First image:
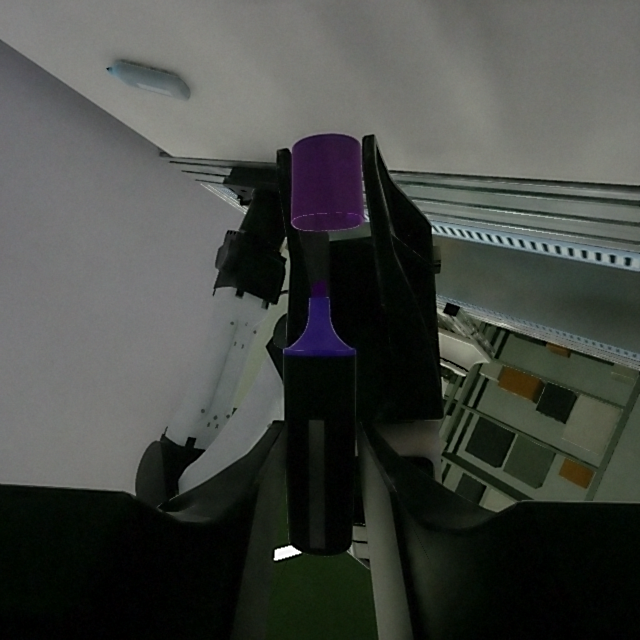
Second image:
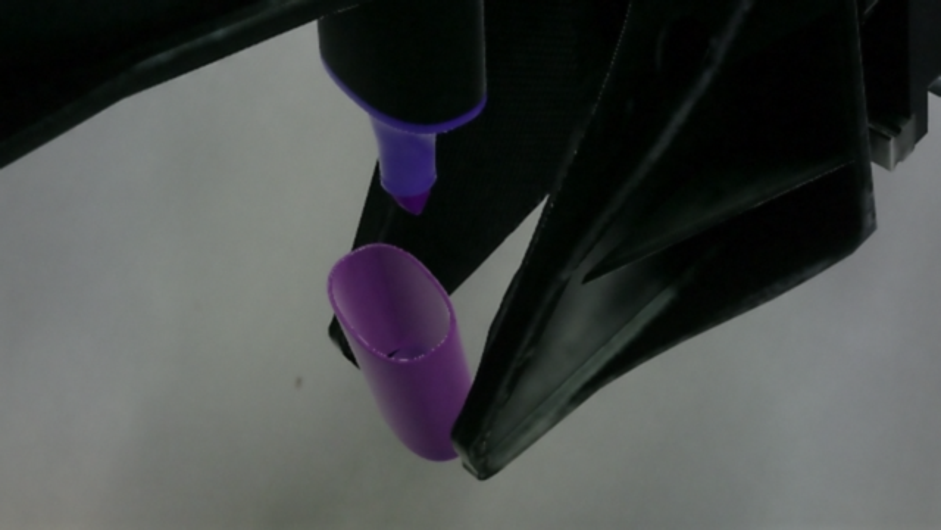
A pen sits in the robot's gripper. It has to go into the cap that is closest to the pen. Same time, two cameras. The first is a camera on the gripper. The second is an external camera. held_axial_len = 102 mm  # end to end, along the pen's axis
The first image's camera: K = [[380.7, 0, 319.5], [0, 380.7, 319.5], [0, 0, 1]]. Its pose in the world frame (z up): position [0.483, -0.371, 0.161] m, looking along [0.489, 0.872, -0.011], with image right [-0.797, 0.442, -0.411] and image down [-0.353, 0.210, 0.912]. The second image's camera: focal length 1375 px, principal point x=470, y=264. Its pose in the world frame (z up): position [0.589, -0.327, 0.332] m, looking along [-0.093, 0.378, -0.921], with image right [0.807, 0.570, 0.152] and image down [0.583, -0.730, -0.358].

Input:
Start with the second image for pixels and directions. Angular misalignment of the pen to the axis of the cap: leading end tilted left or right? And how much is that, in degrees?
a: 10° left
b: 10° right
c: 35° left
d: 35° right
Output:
a
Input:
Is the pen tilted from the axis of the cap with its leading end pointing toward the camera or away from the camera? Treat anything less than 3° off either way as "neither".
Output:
neither
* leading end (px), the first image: x=319, y=280
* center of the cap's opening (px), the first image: x=327, y=222
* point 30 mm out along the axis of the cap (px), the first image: x=329, y=302
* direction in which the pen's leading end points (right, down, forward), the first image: [0.00, -1.00, -0.01]
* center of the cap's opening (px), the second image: x=389, y=301
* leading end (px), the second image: x=410, y=212
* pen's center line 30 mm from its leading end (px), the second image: x=399, y=48
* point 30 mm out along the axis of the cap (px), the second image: x=343, y=172
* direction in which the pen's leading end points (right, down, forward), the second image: [0.02, 0.69, 0.72]
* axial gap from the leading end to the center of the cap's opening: 19.9 mm
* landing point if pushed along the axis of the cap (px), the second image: x=436, y=294
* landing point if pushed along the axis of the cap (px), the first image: x=318, y=229
